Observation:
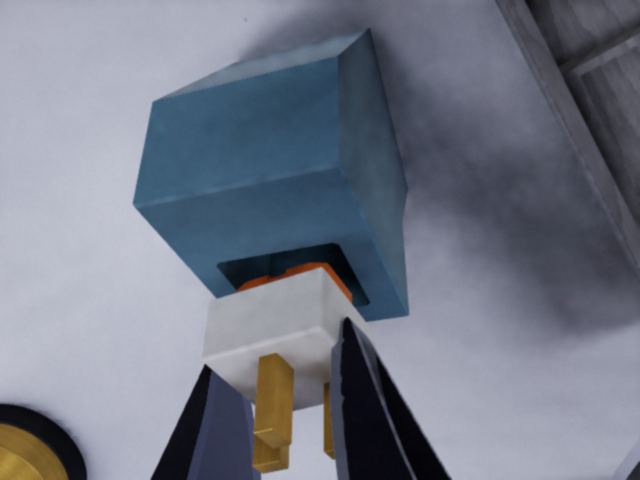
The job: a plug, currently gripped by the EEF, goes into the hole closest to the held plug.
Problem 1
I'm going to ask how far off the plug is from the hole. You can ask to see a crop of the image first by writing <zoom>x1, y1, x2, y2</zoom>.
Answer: <zoom>90, 110, 460, 480</zoom>
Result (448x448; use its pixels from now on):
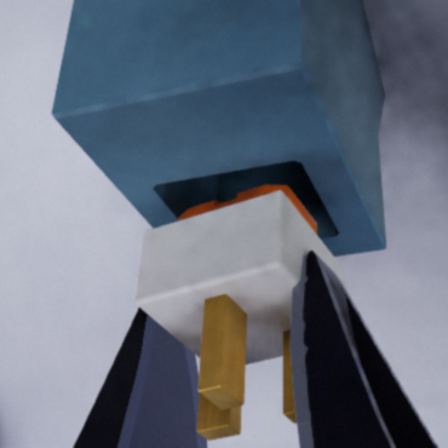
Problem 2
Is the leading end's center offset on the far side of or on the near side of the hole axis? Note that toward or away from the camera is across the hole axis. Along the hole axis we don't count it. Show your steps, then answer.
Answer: Leading end at (247, 219), hole at (249, 212)
Gap along the axis ≈ 3.5 mm
Pushed straight in, it lands at (248, 202)
Its miss has a component of 9.9 px to the near side
Scale that way ≈ 2.88 px/mm
Offset = 9.9 / 2.88 = 3.4 mm
Answer: near side
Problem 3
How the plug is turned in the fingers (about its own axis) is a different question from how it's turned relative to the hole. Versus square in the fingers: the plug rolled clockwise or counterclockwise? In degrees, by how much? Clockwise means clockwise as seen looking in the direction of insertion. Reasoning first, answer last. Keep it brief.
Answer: Across its leading end, its midline runs from (194, 235) to (303, 202)
Square in the fingers, that would run from (194, 235) to (303, 202)
So it's rolled about 0°
Answer: 0 degrees
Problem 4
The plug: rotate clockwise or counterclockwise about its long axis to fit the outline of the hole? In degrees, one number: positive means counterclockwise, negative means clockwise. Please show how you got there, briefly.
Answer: Across its leading end, its midline runs from (194, 235) to (303, 202)
Matched to the hole, that would run from (190, 230) to (307, 208)
So it's rolled about 8° counterclockwise
Answer: -8
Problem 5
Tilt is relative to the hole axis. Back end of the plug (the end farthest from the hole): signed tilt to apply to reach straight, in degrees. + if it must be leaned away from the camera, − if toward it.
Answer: 6°
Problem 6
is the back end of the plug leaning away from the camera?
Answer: no
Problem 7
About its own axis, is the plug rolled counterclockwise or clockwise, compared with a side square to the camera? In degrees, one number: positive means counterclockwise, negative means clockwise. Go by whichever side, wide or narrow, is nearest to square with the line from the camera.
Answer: 29
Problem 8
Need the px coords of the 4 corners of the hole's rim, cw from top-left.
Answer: (150, 185), (299, 159), (340, 235), (208, 255)
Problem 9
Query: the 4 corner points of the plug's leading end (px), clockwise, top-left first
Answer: (171, 210), (283, 176), (322, 227), (216, 257)
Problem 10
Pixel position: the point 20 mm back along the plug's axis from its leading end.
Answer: (244, 320)
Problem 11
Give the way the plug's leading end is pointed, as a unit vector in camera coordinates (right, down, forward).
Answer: [0.01, -0.76, 0.65]
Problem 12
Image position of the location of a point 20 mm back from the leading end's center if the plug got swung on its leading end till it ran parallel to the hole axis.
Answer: (244, 326)
